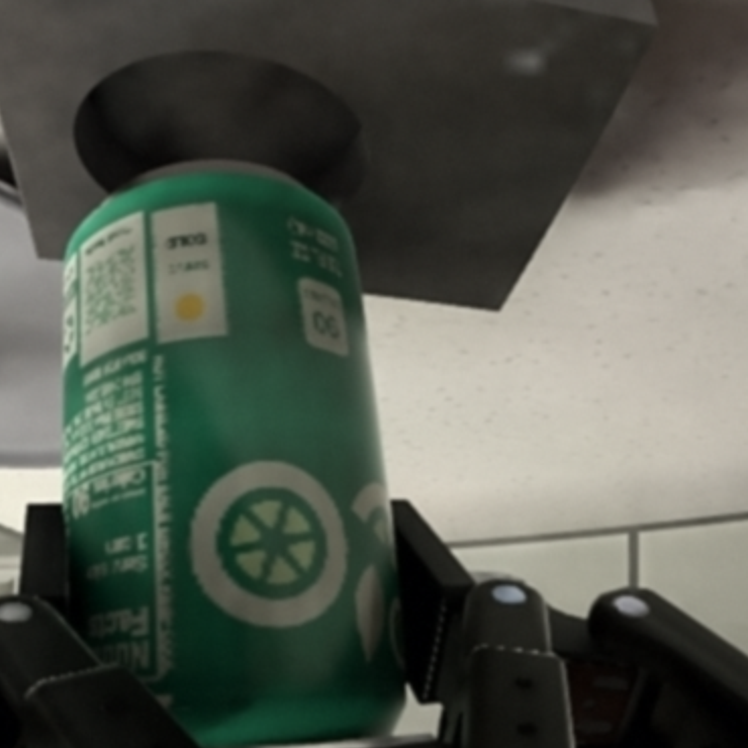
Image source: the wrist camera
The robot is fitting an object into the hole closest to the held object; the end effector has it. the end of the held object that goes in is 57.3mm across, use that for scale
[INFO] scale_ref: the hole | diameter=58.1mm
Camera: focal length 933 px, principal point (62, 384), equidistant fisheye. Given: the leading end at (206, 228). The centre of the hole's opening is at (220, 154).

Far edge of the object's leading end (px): (199, 286)
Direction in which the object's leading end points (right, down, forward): [0.01, -0.91, 0.41]
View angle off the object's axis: 56 deg
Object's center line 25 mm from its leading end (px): (215, 338)
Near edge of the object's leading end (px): (214, 155)
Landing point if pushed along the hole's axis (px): (211, 191)
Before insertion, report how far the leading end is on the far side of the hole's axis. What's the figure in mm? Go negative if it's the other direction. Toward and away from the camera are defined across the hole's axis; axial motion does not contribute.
13.1
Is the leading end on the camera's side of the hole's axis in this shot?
No
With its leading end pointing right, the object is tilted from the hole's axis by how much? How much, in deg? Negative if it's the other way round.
-10
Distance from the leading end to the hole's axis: 13.2 mm
